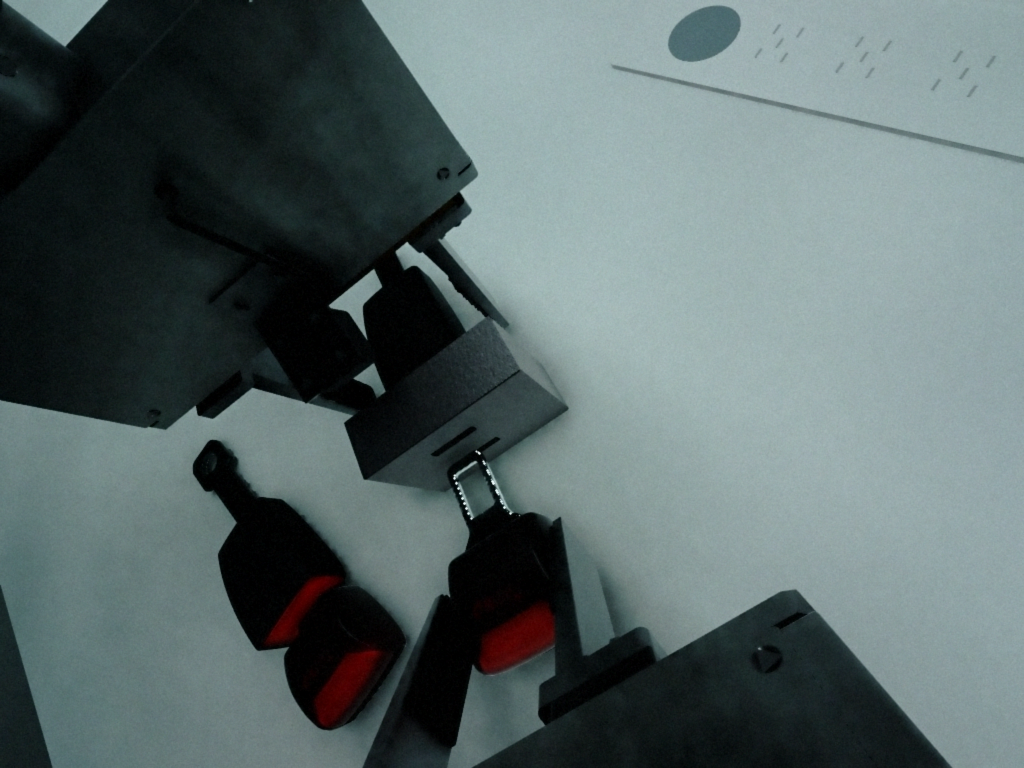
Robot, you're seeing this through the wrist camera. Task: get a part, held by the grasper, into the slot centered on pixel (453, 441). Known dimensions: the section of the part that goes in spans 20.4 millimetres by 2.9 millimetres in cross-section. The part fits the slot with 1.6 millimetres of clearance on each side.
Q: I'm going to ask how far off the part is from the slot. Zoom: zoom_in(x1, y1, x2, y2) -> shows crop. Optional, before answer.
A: zoom_in(340, 370, 590, 620)
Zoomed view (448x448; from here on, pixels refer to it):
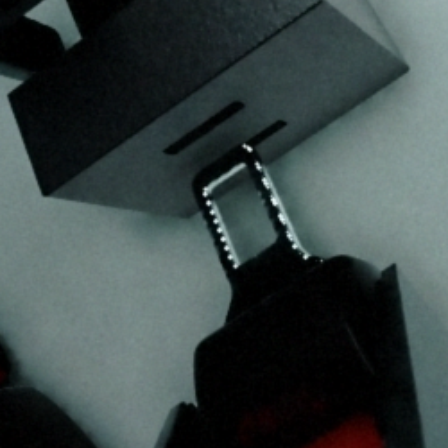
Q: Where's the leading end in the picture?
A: (219, 159)
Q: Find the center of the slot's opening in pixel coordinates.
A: (204, 128)
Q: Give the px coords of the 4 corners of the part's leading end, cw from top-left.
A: (189, 176), (244, 139), (249, 141), (195, 179)
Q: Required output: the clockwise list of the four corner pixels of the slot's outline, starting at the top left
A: (161, 152), (235, 100), (247, 105), (174, 155)
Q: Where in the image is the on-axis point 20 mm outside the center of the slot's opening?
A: (236, 198)
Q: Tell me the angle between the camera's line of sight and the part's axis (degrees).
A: 63.1°
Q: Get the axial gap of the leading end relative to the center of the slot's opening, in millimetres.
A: 3 mm
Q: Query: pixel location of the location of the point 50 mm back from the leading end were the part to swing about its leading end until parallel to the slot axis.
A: (303, 337)
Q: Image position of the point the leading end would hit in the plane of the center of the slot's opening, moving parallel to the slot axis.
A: (215, 149)
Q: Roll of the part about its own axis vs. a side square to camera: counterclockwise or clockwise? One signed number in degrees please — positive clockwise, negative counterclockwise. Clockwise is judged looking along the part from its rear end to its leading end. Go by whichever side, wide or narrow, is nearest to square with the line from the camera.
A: -22.7
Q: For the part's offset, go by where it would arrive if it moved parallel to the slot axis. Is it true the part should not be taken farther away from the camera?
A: Yes
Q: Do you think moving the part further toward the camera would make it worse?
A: No
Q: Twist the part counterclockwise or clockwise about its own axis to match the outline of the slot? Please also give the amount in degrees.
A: counterclockwise, 0.2°
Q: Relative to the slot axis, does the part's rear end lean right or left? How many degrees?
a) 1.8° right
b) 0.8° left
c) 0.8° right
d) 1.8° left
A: d
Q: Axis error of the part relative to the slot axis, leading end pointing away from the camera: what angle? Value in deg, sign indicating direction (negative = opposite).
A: 5.5
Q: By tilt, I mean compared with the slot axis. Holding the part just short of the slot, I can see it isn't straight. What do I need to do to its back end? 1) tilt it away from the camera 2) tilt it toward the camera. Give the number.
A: 1
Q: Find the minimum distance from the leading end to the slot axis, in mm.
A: 16 mm
